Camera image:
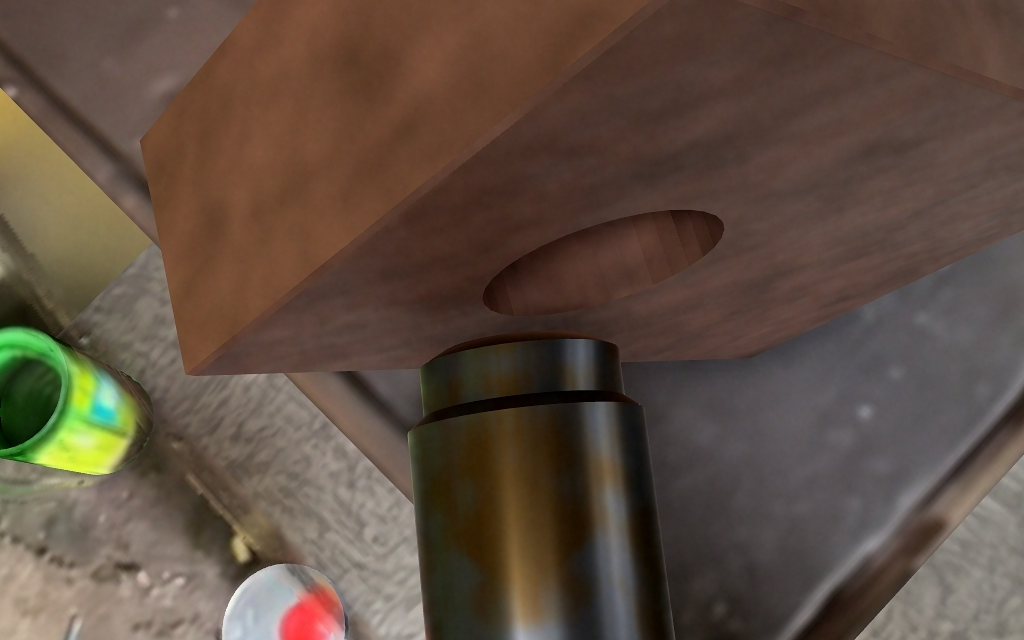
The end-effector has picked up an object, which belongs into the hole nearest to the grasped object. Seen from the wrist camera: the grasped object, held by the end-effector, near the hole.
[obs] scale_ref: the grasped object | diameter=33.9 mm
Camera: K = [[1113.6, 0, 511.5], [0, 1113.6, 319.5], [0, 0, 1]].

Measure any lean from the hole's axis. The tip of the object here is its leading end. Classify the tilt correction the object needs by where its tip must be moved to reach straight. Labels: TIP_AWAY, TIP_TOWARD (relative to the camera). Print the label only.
TIP_AWAY
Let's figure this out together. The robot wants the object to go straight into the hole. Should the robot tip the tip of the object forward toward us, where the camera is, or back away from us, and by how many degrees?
Back away from us, 4 degrees.
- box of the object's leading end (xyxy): [424, 325, 610, 366]
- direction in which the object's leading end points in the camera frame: [-0.11, -0.97, 0.21]
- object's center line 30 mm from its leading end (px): (541, 557)
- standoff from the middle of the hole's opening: 8.4 mm
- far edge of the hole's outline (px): (608, 301)
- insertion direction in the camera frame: [-0.27, -0.92, 0.28]
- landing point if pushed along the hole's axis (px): (502, 294)
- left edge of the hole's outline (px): (483, 303)
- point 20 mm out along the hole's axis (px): (643, 394)
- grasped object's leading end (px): (517, 347)
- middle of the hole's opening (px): (603, 267)
